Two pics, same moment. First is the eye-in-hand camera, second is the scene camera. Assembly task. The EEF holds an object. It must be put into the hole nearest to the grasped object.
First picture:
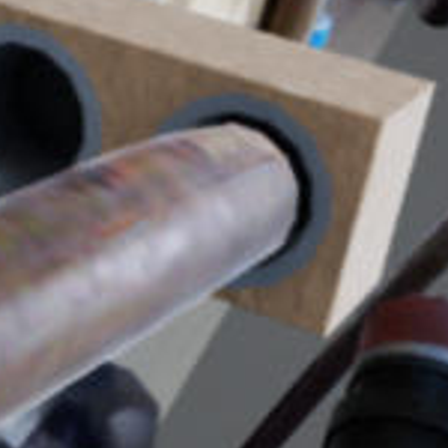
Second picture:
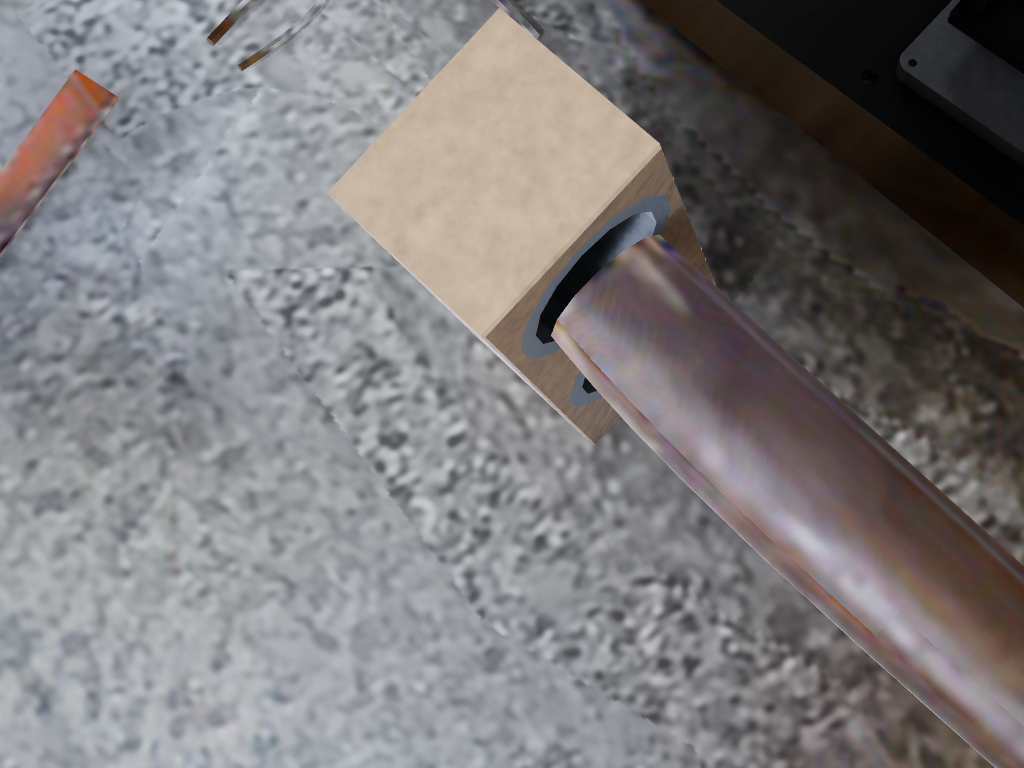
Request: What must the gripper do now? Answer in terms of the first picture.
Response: Swing the object's rear end 2 deg to the right and 3 deg toward the bottom of the picture, pivoting on its leading end. Then guide it straight in.
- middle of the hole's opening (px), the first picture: (234, 192)
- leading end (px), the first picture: (230, 194)
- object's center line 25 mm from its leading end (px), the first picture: (174, 221)
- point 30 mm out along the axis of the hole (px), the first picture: (172, 234)
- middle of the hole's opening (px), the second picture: (596, 278)
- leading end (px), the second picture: (605, 287)
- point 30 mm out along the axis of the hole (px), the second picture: (725, 393)
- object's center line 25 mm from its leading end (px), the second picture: (709, 389)
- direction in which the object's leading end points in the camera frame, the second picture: [-0.68, -0.69, 0.24]
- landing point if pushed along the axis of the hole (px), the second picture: (596, 279)
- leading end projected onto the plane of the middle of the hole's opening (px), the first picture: (235, 191)
